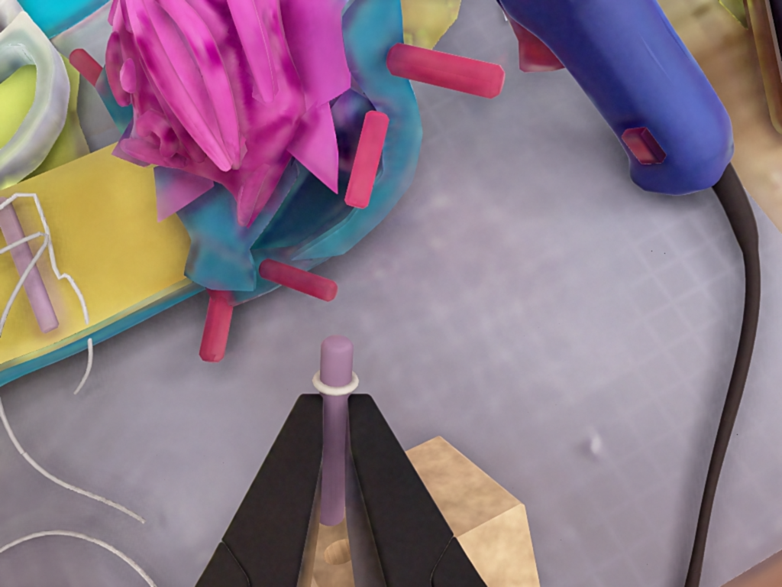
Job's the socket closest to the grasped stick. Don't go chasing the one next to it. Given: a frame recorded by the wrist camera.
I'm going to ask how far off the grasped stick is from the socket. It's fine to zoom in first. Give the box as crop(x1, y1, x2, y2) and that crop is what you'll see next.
crop(200, 347, 440, 587)
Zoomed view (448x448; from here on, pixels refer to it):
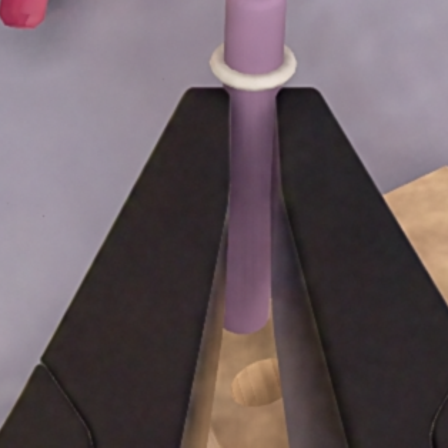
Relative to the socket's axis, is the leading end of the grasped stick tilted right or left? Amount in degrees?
Left, 14°
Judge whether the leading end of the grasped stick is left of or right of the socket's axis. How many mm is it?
Left, 0.2 mm
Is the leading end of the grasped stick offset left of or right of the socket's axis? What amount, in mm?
Left, 0.2 mm
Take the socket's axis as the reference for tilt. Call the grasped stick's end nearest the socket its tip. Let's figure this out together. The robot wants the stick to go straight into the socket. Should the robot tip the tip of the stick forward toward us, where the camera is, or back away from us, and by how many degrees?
Forward toward us, 12 degrees.
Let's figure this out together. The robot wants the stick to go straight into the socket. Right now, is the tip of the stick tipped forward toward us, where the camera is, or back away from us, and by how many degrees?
Back away from us, 12 degrees.
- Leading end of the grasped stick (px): (242, 320)
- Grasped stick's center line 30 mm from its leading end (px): (252, 80)
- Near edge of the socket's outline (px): (270, 403)
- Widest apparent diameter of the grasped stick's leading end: 54 px
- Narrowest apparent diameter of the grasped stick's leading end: 39 px
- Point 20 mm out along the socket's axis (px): (215, 224)
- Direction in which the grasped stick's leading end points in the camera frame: [-0.07, 0.89, 0.44]
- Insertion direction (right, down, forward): [0.22, 0.92, 0.32]
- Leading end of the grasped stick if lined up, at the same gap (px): (243, 318)
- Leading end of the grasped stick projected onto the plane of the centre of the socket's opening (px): (262, 384)
